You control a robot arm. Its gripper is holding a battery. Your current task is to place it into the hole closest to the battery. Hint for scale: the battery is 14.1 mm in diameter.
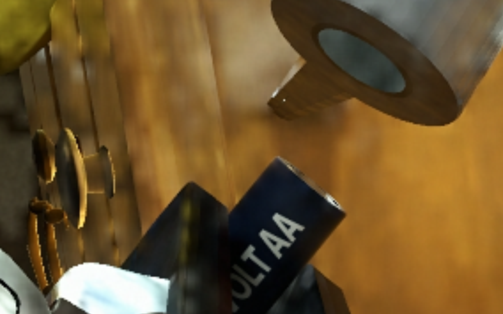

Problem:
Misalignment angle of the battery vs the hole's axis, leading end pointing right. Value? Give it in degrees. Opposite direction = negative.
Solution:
6

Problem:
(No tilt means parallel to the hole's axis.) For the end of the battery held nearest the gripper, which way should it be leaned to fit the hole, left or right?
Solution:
right

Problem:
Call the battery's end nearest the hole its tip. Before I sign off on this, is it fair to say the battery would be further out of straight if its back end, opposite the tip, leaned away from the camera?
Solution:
Yes

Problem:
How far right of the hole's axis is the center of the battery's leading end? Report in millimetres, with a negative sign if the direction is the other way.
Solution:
4.2

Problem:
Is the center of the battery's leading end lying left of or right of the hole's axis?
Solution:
right

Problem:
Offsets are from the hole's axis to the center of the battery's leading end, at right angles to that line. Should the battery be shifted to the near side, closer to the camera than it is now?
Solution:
Yes

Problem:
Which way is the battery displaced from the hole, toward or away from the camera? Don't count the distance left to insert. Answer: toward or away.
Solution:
away
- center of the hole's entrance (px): (360, 61)
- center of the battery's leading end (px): (313, 183)
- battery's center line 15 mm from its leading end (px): (251, 258)
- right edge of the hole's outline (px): (403, 89)
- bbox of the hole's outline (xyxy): [318, 29, 405, 92]
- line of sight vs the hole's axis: 69 degrees
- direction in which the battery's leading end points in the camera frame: [0.63, -0.77, -0.02]
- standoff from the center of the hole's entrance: 18.6 mm
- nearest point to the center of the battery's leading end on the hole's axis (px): (293, 161)
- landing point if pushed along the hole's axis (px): (376, 86)
